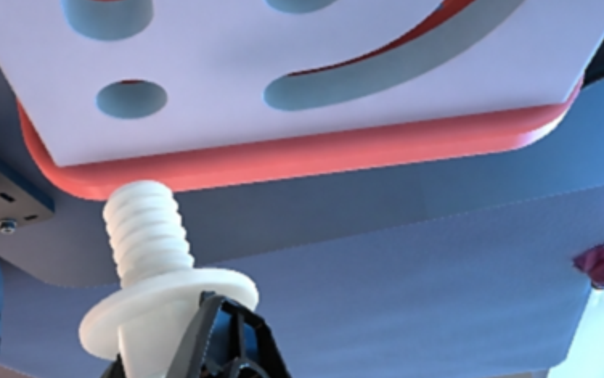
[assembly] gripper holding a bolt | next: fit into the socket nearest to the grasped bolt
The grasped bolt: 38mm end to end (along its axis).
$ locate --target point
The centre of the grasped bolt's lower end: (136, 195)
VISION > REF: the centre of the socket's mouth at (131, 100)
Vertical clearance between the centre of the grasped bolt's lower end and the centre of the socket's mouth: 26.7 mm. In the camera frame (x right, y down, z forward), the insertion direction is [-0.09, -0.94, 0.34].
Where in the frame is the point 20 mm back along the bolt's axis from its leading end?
(161, 286)
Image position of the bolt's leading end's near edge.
(134, 177)
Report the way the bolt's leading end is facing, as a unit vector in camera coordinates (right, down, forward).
[-0.25, -0.88, 0.41]
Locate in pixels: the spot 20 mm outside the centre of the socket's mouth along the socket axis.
(138, 184)
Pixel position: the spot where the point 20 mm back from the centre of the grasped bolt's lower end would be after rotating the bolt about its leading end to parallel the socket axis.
(144, 293)
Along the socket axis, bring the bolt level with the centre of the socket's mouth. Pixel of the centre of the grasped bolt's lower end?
(127, 77)
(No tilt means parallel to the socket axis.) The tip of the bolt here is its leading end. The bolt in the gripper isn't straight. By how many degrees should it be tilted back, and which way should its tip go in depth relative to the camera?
5.3°, tip toward the camera
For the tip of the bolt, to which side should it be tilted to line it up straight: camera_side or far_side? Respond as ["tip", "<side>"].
["tip", "camera_side"]
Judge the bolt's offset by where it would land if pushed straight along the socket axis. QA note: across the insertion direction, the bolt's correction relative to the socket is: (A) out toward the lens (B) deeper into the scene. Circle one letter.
B
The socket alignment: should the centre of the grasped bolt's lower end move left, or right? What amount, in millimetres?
0.5 mm right
